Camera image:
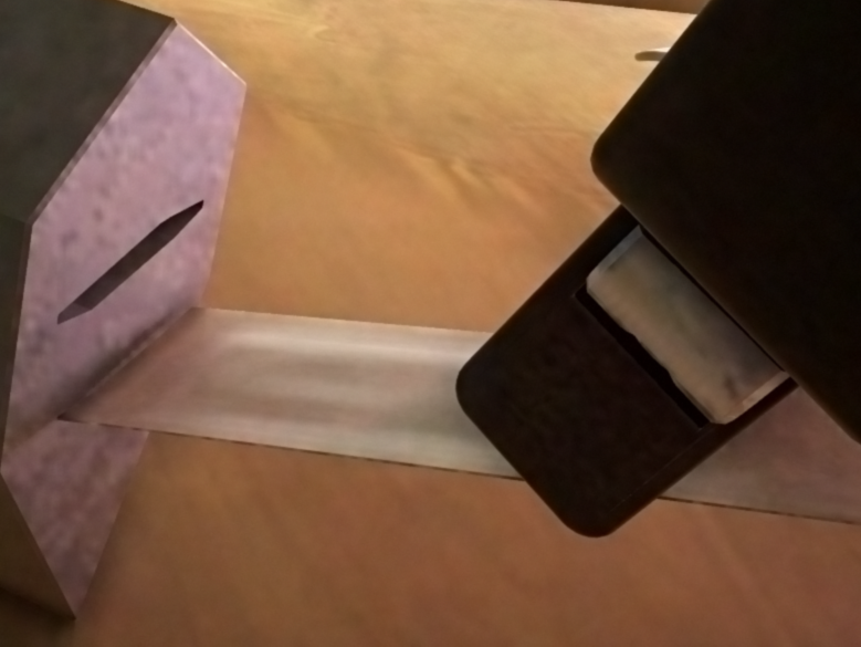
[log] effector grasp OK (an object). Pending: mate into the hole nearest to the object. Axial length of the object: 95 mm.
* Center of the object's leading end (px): (130,360)
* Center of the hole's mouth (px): (138,256)
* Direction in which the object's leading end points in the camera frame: [-0.93, -0.02, 0.37]
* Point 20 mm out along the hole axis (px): (274,308)
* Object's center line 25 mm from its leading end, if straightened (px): (296,426)
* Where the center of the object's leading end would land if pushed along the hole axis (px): (123,356)
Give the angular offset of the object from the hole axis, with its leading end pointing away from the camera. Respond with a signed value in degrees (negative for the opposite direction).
+12
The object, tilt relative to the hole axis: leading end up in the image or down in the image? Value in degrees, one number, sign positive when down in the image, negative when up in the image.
+14
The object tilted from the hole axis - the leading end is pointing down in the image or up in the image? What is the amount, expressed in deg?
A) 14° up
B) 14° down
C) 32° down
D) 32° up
B
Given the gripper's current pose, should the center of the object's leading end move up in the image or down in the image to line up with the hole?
Up
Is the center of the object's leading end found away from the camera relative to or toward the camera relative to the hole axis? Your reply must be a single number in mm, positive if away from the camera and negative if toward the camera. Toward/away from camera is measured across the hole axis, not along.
+10
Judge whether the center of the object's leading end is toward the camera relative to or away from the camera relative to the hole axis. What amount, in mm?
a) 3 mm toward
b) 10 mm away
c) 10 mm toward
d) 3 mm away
b
